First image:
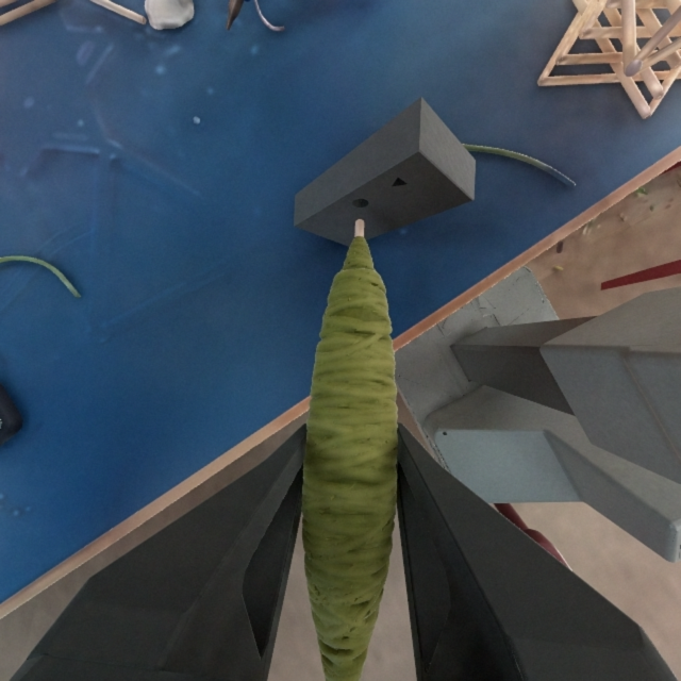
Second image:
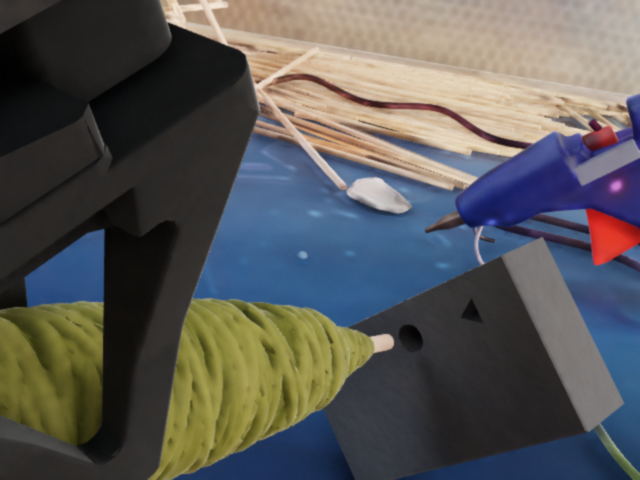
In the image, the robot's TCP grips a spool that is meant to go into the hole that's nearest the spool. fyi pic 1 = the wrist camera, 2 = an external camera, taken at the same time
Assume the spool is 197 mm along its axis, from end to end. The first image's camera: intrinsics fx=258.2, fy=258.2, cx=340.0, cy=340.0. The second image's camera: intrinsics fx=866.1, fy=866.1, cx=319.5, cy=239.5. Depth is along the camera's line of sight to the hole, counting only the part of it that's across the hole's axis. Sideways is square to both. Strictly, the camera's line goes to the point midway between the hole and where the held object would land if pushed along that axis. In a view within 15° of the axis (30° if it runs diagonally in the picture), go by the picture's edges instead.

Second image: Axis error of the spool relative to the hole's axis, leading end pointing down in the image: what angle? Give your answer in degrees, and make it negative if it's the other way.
+9
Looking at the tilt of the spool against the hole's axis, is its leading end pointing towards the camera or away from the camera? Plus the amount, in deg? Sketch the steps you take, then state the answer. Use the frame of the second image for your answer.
Leading end at (388, 341)
50 mm back along its center line: (258, 367)
If it were straight, that would be at (248, 410)
The difference has a component of 22.5 px towards the camera
At about 2.6 px/mm, that's 22.5 / 2.6 = 8.7 mm
Its back end leans asin(8.7 / 50) = 10° that way, so its leading end points away from the camera
Answer: away, 10 deg
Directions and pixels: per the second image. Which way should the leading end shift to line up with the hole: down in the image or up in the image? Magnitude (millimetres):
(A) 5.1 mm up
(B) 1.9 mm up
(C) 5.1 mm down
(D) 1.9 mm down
D
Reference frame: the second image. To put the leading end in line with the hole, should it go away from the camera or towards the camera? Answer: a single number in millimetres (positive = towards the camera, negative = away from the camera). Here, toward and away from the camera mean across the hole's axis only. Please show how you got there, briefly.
The second image: leading end at (388, 341), hole at (410, 338)
The first image: leading end at (359, 221), hole at (360, 203)
Let g be the gap along the axis, d the offset away from the second image's camera, and s the offset downward in the second image
s ≈ -1.9 mm
In the second image it looks 5.7 mm out along the axis: 0.69 g + 0.72 d = 5.7
In the first image it looks 0.1 mm across the axis (right is positive): -0.66 d + 0.75 s = 0.1
Solving: g = 10.7 mm, d = -2.3 mm
Answer: -2.3
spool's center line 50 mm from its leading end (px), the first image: (356, 318)
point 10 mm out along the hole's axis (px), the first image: (359, 223)
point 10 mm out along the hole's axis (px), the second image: (387, 349)
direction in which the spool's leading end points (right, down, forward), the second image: [0.64, -0.03, 0.77]
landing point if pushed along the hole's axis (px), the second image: (412, 329)
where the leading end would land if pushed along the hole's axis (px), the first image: (360, 200)
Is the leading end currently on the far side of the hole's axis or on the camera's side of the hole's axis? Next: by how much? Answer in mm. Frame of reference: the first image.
camera's side, 3.0 mm
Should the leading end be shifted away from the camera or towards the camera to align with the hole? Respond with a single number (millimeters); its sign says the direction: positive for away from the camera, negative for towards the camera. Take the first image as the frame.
+3.0
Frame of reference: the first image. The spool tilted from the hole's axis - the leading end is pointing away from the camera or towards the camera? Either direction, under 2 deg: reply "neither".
away
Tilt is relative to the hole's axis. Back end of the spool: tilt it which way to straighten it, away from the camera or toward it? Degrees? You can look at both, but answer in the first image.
Away from the camera, 13°
